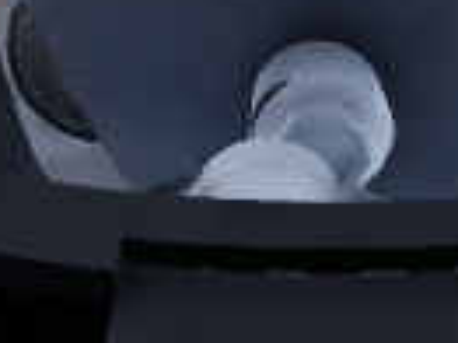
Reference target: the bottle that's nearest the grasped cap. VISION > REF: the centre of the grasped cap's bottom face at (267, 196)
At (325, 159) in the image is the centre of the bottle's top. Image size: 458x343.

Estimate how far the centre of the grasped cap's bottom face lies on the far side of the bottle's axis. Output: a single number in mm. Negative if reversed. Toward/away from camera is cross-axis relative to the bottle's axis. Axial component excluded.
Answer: 0.9
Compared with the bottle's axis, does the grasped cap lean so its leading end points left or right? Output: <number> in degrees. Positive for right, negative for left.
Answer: 2
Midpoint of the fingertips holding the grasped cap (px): (260, 197)
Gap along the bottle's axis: 14.3 mm
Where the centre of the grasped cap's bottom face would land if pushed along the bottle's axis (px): (267, 167)
